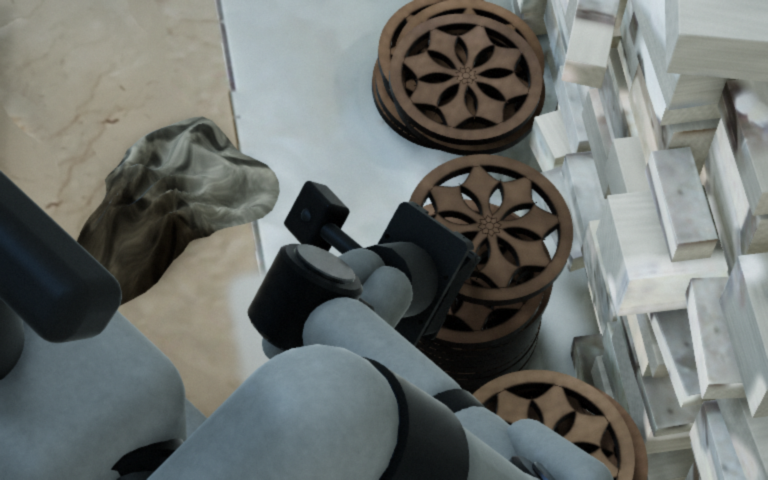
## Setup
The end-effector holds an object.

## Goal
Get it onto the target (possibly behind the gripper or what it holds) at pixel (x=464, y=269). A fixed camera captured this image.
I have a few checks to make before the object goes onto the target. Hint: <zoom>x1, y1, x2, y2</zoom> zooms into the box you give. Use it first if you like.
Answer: <zoom>240, 80, 630, 470</zoom>
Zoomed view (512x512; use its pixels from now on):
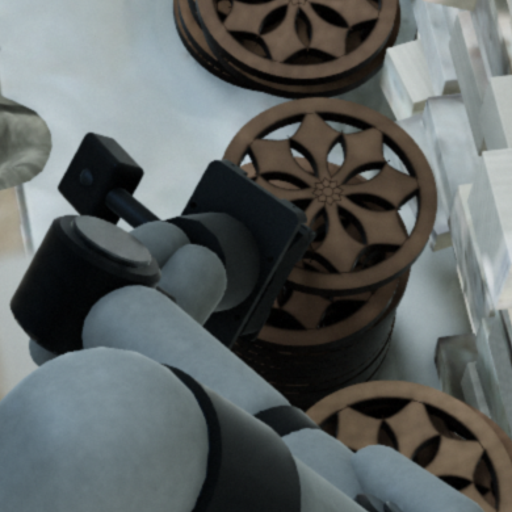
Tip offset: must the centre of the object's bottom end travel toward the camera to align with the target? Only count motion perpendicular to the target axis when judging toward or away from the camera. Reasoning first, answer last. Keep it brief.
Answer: Bottom at (325, 199), target at (294, 249)
Gap along the axis ≈ 35.7 mm
Pushed straight on, it lands at (319, 228)
Its miss has a component of 25.4 px away from the camera
Scale that way ≈ 1.38 px/mm
Offset = 25.4 / 1.38 = 18.4 mm
Answer: Yes
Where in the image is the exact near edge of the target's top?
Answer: (274, 343)
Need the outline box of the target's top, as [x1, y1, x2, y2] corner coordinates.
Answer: [185, 156, 401, 345]
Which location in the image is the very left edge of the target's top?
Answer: (187, 226)
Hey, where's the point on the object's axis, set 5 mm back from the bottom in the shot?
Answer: (326, 195)
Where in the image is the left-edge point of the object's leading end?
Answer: (217, 175)
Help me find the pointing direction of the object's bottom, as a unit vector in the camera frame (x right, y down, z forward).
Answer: [-0.09, 0.50, 0.86]
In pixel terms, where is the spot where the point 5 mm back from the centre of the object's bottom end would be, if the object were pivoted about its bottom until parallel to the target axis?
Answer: (326, 195)
